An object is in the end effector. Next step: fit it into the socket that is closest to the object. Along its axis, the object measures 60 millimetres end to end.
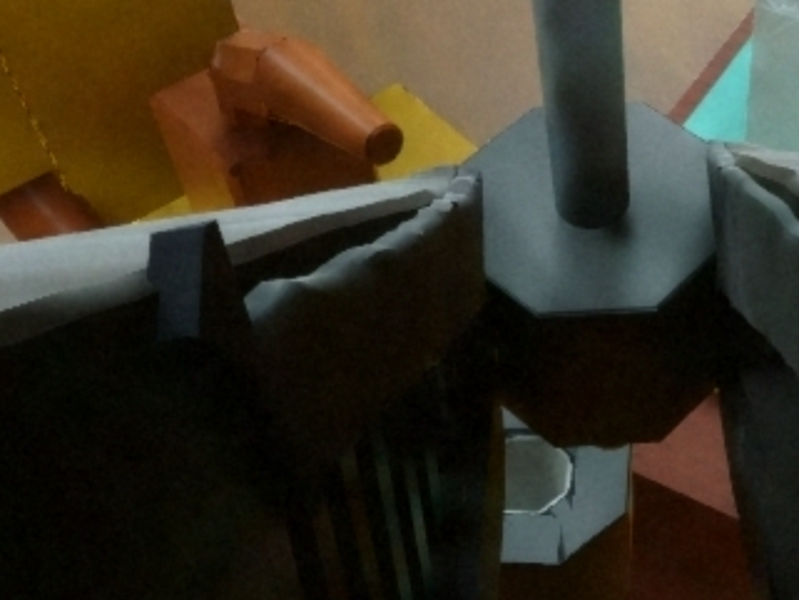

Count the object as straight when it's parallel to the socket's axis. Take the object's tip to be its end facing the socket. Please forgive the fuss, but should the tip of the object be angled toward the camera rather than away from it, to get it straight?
Yes
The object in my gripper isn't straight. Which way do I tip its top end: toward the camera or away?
Away from the camera.
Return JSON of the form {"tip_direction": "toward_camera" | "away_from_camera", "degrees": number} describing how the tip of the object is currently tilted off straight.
{"tip_direction": "away_from_camera", "degrees": 4}
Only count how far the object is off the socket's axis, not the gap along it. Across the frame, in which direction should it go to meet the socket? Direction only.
left
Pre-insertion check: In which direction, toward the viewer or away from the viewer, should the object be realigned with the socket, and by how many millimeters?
Away from the viewer, 3.0 mm
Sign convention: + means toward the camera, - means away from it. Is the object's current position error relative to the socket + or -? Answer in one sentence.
The error is +.
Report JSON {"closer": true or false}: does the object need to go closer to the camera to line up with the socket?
{"closer": false}
